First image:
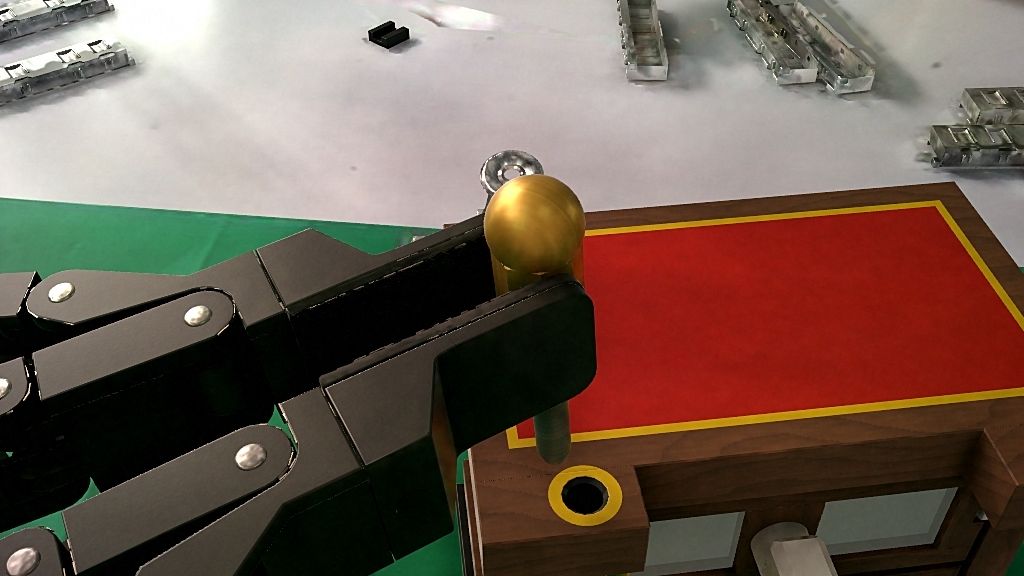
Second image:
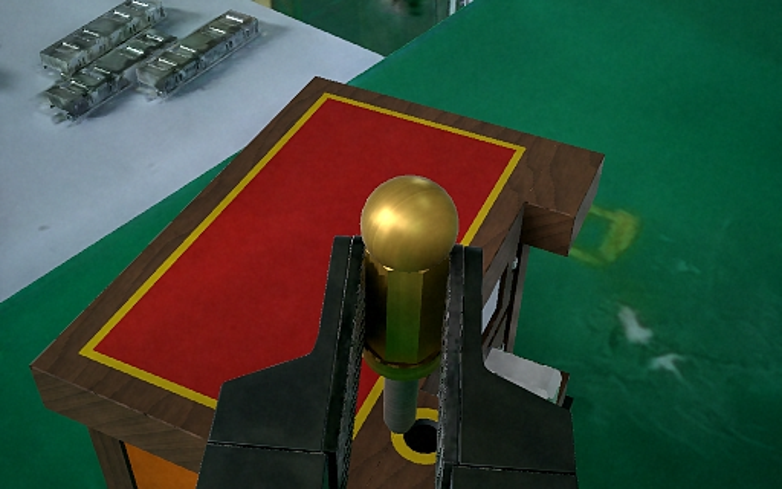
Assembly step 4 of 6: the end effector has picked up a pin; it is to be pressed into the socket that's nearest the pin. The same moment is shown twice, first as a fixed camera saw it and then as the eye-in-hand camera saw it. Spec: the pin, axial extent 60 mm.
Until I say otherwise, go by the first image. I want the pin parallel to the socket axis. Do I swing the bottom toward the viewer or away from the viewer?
Toward
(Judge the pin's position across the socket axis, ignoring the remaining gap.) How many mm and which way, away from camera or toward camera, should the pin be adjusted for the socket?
2.3 mm toward the camera.
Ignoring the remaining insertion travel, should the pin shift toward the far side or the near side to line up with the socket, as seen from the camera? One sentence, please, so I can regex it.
It should shift toward the near side.
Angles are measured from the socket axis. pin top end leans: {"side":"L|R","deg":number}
{"side":"L","deg":3.9}
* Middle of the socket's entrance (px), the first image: (585, 494)
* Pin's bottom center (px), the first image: (554, 456)
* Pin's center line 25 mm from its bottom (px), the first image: (546, 360)
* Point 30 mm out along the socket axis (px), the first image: (592, 377)
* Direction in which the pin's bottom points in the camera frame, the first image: [0.08, 0.71, 0.70]
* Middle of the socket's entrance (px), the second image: (424, 435)
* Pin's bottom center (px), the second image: (399, 425)
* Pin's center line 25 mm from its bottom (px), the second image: (403, 343)
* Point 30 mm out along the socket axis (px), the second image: (432, 329)
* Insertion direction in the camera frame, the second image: [-0.02, 0.74, 0.67]
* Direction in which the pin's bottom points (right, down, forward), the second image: [-0.02, 0.68, 0.73]
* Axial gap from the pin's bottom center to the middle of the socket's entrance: 7.4 mm
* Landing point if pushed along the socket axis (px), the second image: (398, 448)
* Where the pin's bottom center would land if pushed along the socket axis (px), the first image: (553, 482)
